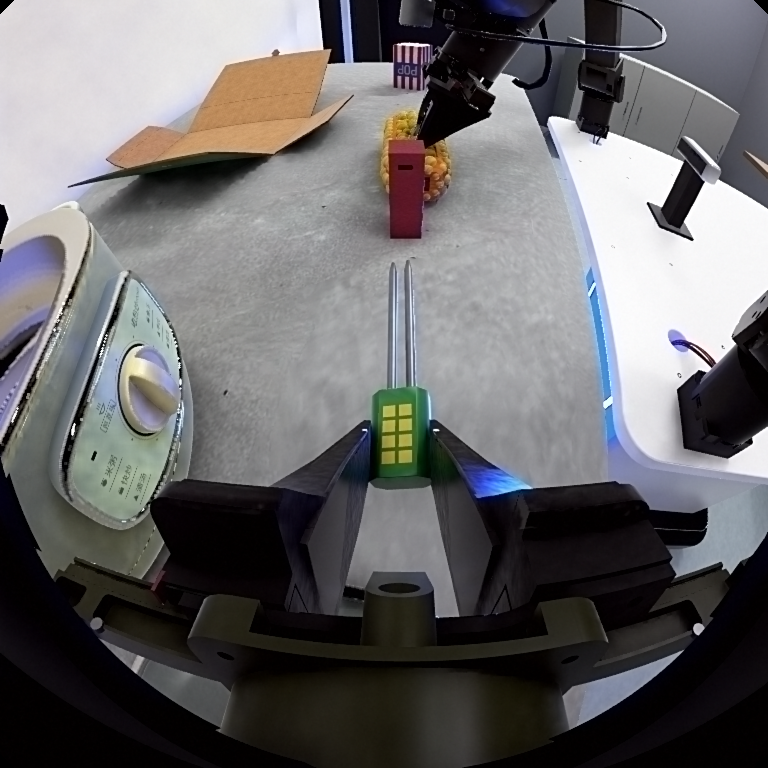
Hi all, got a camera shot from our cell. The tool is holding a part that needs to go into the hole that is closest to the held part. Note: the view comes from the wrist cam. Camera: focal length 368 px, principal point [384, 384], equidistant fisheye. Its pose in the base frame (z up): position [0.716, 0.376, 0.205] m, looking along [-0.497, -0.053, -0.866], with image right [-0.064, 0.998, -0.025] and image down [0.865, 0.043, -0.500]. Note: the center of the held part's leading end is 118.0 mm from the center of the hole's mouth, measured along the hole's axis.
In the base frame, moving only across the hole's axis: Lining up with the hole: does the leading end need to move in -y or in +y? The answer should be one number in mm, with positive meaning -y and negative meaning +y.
-5
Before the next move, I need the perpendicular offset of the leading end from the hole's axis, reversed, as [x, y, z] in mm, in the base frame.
[-0.2, 5.2, -1.8]
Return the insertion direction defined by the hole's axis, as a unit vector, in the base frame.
[-1.00, -0.05, 0.00]
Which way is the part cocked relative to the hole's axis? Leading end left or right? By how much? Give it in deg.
0 degrees
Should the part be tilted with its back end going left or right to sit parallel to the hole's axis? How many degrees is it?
0 degrees
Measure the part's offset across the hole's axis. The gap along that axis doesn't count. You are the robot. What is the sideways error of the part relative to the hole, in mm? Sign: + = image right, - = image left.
-5 mm
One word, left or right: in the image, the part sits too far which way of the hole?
left
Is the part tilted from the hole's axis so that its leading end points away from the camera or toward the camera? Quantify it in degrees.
away, 1 degree
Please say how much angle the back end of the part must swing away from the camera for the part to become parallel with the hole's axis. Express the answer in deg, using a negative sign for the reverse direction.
1
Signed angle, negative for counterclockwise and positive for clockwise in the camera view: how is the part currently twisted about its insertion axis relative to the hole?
-12°
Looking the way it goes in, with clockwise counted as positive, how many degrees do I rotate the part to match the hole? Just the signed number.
+12
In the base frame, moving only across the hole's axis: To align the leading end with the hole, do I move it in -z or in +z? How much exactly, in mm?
-z, 2 mm
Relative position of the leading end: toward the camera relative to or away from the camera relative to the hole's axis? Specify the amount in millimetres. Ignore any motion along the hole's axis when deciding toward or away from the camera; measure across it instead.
toward, 2 mm
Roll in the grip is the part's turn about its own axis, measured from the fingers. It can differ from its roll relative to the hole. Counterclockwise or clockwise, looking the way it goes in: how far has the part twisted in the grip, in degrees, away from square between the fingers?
counterclockwise, 12 degrees
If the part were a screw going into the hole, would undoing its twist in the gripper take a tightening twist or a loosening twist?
It would take a tightening twist of 12 degrees.
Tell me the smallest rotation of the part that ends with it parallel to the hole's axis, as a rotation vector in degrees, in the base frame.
[0, 1, 0]
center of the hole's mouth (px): [404, 167]
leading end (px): [400, 261]
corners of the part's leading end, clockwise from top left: [390, 261], [409, 258], [410, 262], [391, 265]
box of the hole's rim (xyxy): [396, 164, 413, 170]
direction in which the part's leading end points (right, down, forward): [0.02, -0.85, 0.52]
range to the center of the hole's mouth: 29.9 cm
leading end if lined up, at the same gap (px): [410, 264]
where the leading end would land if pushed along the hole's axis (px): [398, 165]
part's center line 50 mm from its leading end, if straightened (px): [401, 335]
